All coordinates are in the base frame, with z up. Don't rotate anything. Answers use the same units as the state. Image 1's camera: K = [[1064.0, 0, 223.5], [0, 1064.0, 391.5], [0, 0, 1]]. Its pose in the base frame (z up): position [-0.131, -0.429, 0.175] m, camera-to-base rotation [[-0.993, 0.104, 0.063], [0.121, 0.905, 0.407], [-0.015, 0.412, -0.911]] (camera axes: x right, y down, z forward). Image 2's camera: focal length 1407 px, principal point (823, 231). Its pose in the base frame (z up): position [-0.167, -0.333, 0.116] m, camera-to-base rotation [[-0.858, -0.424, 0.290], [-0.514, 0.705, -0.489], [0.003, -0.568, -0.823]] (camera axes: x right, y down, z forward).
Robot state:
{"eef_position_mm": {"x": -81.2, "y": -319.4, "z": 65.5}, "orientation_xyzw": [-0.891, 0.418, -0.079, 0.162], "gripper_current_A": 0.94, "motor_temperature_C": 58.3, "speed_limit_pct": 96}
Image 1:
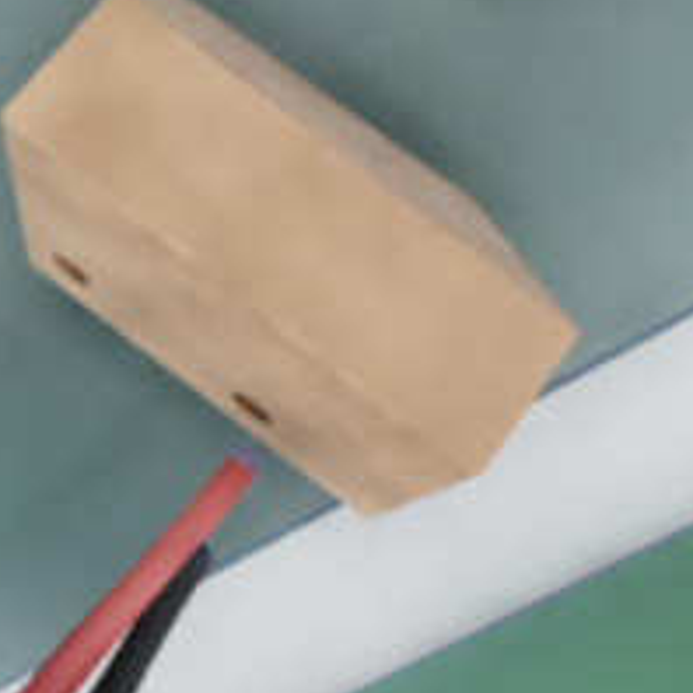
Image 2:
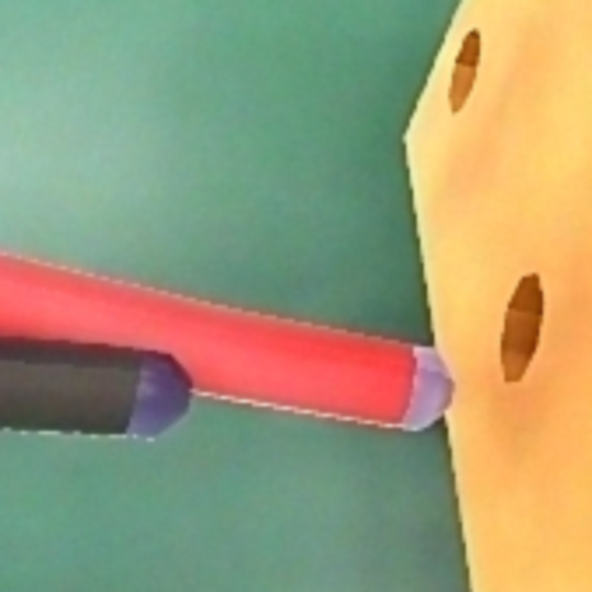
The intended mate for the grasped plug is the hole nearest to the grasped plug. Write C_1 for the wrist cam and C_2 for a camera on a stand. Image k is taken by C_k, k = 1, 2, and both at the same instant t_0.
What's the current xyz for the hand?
{"x": -81.2, "y": -319.4, "z": 65.5}
